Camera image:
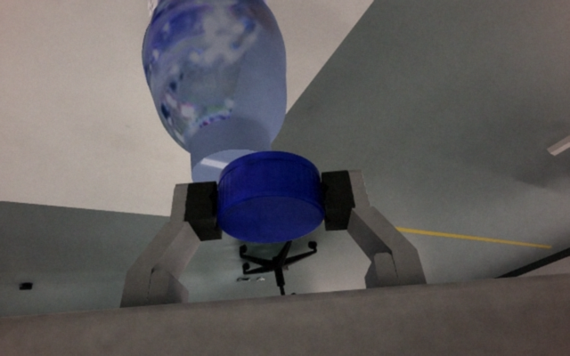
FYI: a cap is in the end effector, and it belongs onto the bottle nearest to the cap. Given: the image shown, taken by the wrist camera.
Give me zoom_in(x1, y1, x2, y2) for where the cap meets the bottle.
zoom_in(130, 60, 350, 280)
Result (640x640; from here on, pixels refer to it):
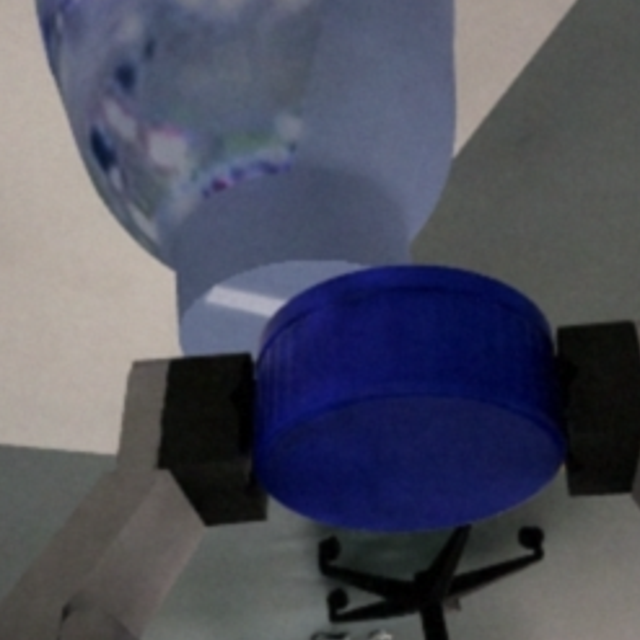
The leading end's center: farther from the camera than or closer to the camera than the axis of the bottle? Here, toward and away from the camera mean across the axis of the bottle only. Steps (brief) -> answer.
Leading end at [406, 356], bottle at [304, 334]
Gap along the axis ≈ 8.9 mm
Pushed straight on, it lands at [395, 304]
Its miss has a component of 12.9 px closer to the camera
Scale that way ≈ 4.04 px/mm
Offset = 12.9 / 4.04 = 3.2 mm
Answer: closer
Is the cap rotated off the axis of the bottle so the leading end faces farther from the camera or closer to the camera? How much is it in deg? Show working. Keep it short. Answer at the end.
If it were straight, the cap would be seen about 57° from end-on
It's seen about 56° from end-on
Its rear end leans 57 - 56 = 1° closer to the camera, so its leading end points farther from the camera
Answer: farther, 1°
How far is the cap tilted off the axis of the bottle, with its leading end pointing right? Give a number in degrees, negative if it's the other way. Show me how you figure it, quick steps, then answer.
Leading end at [406, 356]
10 mm back along its center line: [410, 418]
If it were straight, that would be at [420, 418]
The difference has a component of 10.0 px left
At about 7.6 px/mm, that's 10.0 / 7.6 = 1.3 mm
Its rear end leans asin(1.3 / 10) = 7° that way, so its leading end points right
Answer: +7
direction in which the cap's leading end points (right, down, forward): [-0.07, -0.82, 0.57]
